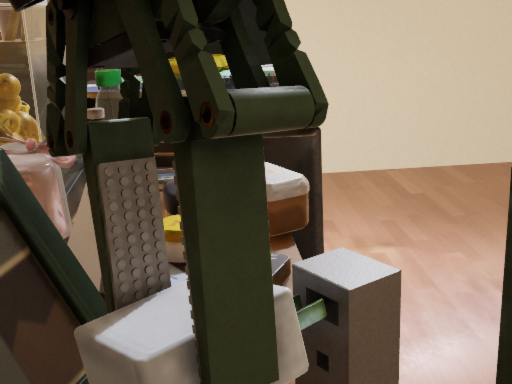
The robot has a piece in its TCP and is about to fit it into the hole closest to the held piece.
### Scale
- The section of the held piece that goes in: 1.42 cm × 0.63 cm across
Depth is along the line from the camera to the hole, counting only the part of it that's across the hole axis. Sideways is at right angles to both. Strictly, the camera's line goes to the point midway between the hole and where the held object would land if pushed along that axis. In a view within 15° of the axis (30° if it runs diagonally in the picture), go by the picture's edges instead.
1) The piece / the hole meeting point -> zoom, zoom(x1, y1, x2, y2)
zoom(250, 240, 350, 340)
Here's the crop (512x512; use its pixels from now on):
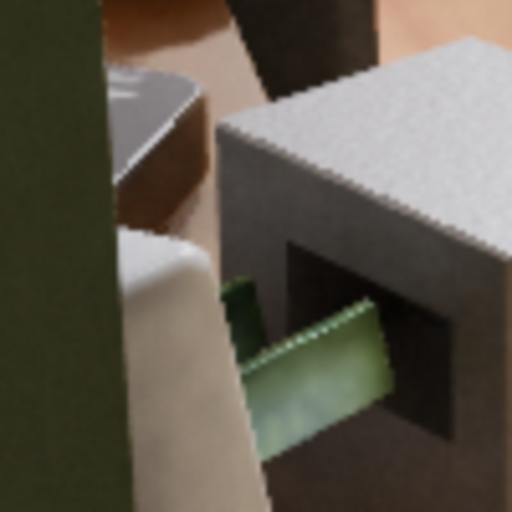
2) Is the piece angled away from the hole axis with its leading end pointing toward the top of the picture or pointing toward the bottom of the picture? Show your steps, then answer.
Leading end at (317, 330)
10 mm back along its center line: (207, 388)
If it were straight, that would be at (203, 375)
The difference has a component of 14.0 px toward the bottom of the picture
At about 15.39 px/mm, that's 14.0 / 15.39 = 0.9 mm
Its rear end leans asin(0.9 / 10) = 5° that way, so its leading end points toward the top of the picture
So: Up
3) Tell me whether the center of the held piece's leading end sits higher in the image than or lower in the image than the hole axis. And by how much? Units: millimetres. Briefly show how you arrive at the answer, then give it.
Leading end at (317, 330), hole at (367, 339)
Gap along the axis ≈ 4.3 mm
Pushed straight in, it lands at (365, 312)
Its miss has a component of 26.4 px toward the top of the picture
Scale that way ≈ 14.83 px/mm
Offset = 26.4 / 14.83 = 1.8 mm
So: 1.8 mm higher
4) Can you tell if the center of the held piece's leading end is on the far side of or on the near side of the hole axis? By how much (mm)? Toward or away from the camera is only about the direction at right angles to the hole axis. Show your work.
Leading end at (317, 330), hole at (367, 339)
Gap along the axis ≈ 4.3 mm
Pushed straight in, it lands at (365, 312)
Its miss has a component of 7.9 px to the near side
Scale that way ≈ 8.6 px/mm
Offset = 7.9 / 8.6 = 0.9 mm
So: 0.9 mm to the near side
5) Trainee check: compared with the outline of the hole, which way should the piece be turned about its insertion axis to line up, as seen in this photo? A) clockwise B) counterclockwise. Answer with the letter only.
A
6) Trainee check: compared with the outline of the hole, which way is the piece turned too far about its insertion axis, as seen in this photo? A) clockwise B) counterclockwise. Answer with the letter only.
B
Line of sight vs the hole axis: 54°
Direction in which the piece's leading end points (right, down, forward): [0.78, -0.28, 0.55]
